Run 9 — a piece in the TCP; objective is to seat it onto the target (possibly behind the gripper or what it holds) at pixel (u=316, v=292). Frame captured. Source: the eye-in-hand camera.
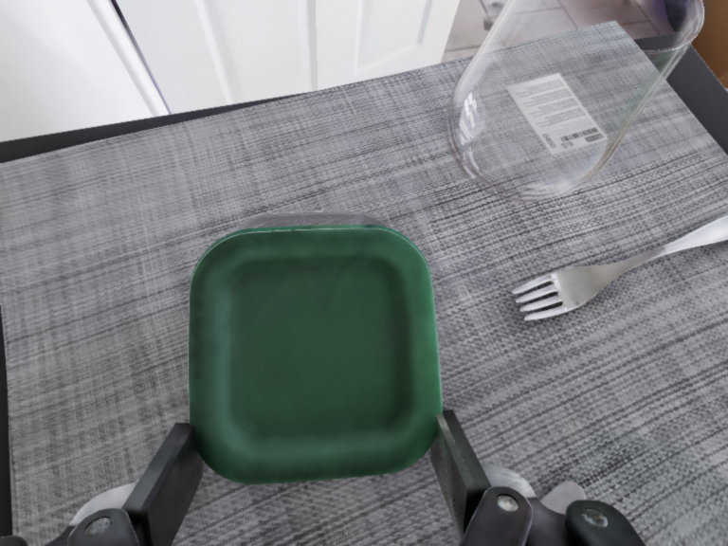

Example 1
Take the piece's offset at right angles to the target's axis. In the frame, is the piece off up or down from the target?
down
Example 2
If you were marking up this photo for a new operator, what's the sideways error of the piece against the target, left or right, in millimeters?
Right, 2.1 mm
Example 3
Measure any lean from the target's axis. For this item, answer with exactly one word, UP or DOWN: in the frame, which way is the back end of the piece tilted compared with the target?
DOWN
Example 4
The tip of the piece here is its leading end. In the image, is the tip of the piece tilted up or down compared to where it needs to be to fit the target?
up
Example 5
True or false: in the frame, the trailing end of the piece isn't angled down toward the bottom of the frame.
False
